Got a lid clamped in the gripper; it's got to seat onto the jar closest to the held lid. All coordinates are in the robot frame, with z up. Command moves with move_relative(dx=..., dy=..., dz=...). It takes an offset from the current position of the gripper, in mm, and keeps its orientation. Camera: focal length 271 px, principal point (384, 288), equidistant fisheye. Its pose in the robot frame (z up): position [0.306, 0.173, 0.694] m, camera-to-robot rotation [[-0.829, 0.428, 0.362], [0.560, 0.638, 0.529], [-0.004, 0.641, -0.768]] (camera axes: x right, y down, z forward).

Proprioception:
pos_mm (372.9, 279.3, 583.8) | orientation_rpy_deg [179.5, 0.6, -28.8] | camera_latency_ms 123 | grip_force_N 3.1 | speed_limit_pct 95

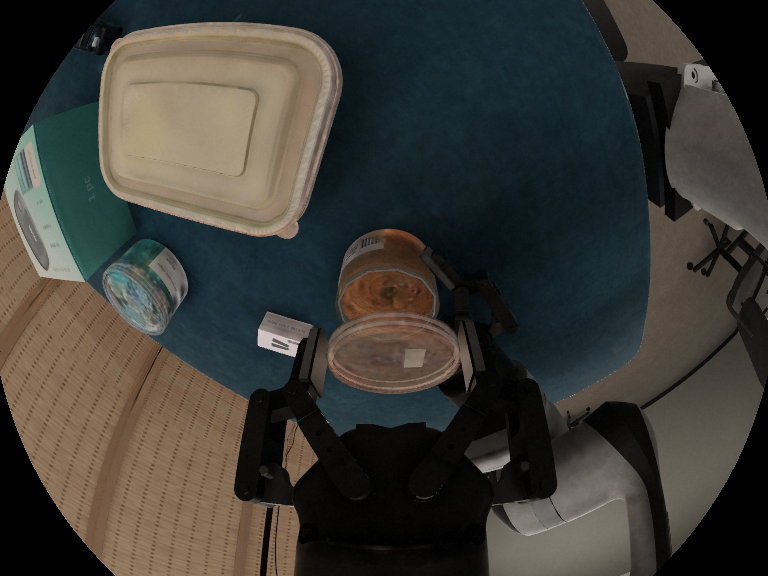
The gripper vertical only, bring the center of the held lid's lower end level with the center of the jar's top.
move_relative(dx=0.0, dy=0.0, dz=-47.0)
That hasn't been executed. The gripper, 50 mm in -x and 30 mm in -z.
move_relative(dx=-50.0, dy=0.0, dz=-30.0)
